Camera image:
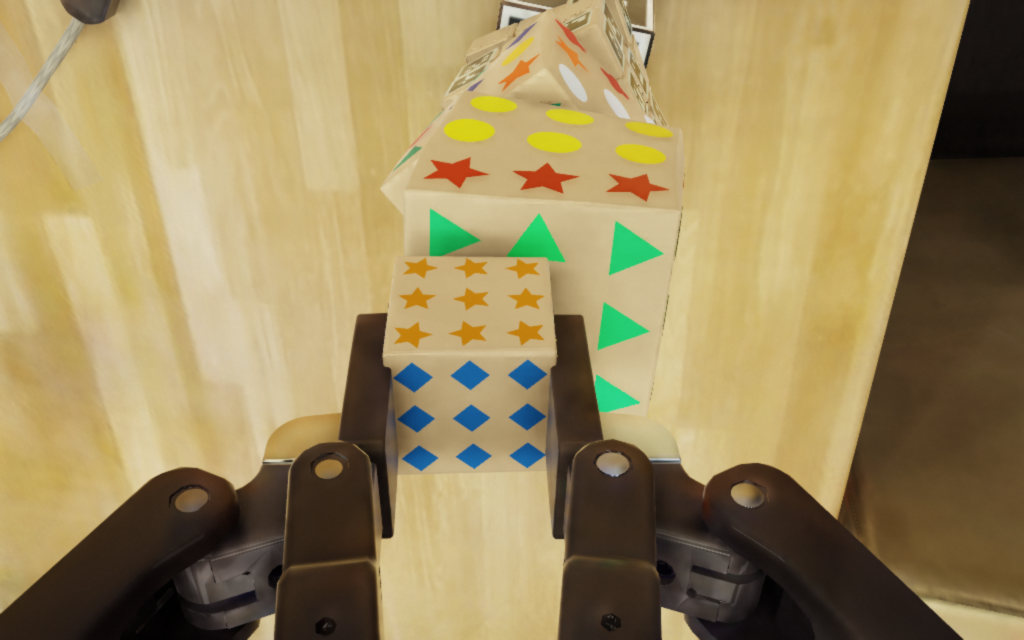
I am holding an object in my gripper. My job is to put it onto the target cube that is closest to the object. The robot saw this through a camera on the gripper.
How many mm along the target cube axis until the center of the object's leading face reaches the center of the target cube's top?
6 mm
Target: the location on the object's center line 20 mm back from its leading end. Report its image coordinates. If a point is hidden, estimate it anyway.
[471, 379]
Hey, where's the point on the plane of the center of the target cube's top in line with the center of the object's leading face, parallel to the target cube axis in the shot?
[477, 299]
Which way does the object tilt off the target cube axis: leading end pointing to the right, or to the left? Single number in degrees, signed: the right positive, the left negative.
-10
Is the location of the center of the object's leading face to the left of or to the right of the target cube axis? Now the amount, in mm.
12 mm left
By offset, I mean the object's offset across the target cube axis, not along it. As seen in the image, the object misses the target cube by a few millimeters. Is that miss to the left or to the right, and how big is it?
To the left, 12 mm
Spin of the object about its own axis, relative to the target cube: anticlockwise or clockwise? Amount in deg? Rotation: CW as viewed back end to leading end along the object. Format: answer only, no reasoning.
2 degrees anticlockwise
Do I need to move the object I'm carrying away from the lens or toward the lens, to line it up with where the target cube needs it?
I need to move it away from the lens.
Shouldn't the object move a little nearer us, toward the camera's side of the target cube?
No
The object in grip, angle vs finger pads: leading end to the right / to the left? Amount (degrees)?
0 degrees
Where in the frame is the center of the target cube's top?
[530, 319]
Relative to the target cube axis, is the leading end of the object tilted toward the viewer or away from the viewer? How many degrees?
3 degrees toward
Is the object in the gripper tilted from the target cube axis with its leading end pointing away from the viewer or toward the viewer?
Toward
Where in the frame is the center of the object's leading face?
[472, 315]
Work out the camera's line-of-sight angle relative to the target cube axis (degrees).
33
